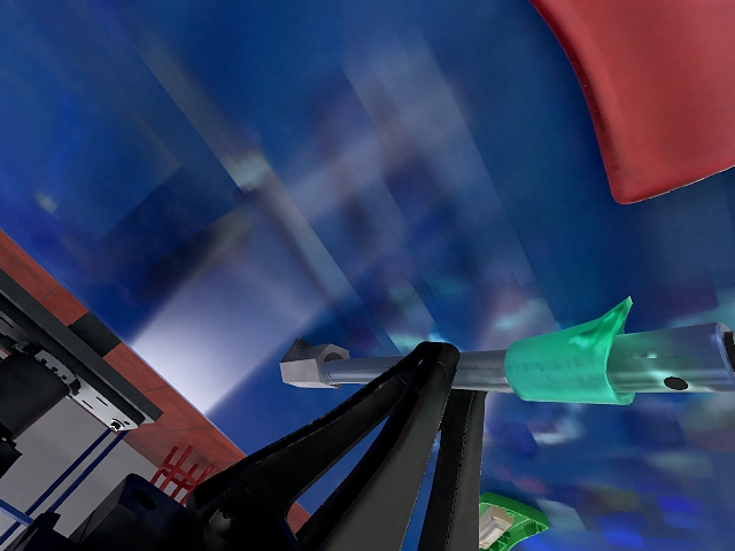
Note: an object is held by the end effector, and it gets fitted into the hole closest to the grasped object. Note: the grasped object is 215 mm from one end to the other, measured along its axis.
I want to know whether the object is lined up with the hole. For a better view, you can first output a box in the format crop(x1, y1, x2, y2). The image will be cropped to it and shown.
crop(270, 310, 390, 430)
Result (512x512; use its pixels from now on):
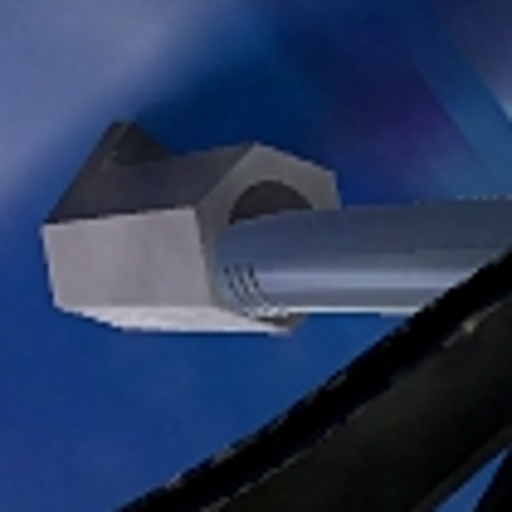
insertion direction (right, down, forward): [-0.55, 0.24, 0.80]
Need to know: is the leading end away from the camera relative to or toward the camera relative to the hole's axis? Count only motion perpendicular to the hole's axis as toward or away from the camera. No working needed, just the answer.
toward
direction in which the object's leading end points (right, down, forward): [-0.56, 0.24, 0.80]
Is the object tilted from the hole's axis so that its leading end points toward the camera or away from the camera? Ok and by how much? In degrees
toward, 0.2°
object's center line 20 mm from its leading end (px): (346, 264)
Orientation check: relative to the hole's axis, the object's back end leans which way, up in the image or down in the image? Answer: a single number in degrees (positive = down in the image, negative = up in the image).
0.2
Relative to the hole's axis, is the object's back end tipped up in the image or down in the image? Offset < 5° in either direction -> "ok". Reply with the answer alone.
ok
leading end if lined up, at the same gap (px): (282, 235)
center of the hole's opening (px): (275, 236)
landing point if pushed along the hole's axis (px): (241, 268)
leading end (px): (248, 267)
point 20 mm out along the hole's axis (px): (373, 228)
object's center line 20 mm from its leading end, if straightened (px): (346, 263)
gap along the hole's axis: 0.16 cm
